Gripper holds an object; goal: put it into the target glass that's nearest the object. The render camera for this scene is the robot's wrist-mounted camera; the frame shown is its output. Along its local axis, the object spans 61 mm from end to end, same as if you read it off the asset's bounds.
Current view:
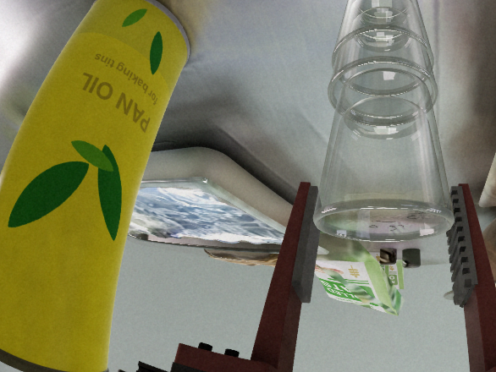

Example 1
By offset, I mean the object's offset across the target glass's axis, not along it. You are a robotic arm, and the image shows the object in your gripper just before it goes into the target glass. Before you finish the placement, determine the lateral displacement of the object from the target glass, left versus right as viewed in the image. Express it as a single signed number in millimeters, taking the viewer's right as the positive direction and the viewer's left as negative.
+0.8 mm

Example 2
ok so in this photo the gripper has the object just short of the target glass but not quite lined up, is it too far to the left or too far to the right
too far to the right

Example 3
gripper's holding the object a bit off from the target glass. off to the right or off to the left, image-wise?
to the right

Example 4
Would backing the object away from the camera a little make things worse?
No
